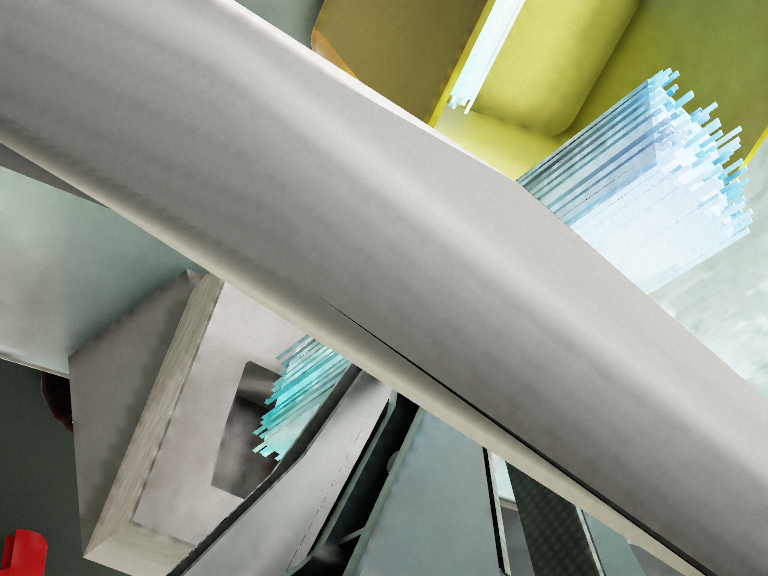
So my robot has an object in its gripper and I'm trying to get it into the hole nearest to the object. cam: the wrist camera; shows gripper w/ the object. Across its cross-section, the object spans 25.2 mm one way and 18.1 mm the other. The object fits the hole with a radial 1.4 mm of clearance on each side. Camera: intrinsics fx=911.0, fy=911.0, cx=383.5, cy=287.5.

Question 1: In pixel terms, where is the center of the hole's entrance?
[272, 438]

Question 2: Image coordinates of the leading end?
[295, 424]

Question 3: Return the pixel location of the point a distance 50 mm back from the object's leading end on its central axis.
[468, 304]

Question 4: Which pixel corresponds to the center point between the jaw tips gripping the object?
[464, 333]

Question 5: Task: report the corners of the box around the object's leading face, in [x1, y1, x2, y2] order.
[249, 356, 333, 494]

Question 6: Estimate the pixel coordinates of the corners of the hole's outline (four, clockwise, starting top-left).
[247, 359], [333, 399], [299, 522], [204, 483]

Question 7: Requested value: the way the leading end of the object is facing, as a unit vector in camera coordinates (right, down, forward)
[-0.64, 0.50, 0.58]

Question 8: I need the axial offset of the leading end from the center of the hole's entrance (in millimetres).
4.3 mm

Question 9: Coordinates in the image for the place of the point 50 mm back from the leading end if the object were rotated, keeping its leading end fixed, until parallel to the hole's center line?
[427, 332]

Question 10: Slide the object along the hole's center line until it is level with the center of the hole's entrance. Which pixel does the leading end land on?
[286, 430]

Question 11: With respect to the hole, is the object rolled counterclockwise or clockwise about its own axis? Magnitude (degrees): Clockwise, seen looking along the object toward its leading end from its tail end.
Clockwise, 5°

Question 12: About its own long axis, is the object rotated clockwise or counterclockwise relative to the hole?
Clockwise

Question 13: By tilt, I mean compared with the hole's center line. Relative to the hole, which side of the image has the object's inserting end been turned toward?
Left

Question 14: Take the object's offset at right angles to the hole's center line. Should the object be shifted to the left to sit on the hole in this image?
Yes

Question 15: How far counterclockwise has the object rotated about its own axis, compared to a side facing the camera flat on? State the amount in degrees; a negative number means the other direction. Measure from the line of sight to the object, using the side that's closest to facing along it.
30

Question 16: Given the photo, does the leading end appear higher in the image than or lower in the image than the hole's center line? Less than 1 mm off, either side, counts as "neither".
Higher

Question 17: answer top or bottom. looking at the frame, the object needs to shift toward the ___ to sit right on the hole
bottom

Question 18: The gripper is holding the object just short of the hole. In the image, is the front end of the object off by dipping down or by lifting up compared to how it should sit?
down

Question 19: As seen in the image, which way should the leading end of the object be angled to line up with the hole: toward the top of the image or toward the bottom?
top
